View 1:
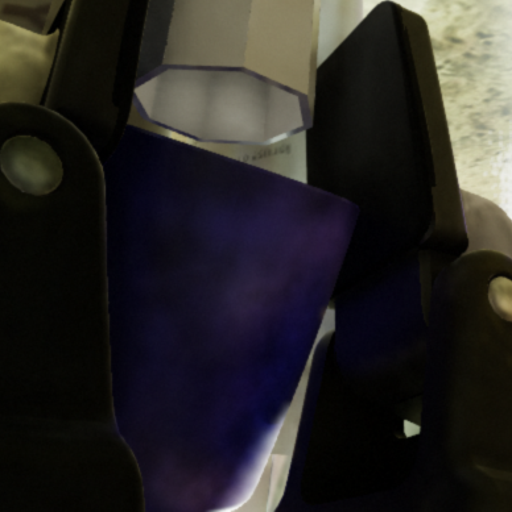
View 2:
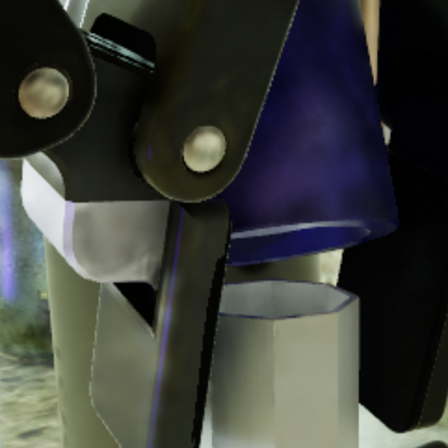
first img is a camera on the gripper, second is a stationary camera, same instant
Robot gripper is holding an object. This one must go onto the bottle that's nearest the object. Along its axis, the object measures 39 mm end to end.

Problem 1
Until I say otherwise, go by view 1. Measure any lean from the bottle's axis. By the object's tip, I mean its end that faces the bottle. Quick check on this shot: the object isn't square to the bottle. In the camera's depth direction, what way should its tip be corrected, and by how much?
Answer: Away from the camera, 17°
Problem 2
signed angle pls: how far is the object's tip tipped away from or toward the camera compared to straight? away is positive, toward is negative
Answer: -17°
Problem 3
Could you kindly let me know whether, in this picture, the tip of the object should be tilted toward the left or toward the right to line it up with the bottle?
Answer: The tip should be tilted toward the left.
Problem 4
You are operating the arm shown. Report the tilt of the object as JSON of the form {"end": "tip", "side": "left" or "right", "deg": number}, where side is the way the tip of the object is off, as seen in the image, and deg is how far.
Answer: {"end": "tip", "side": "right", "deg": 11}
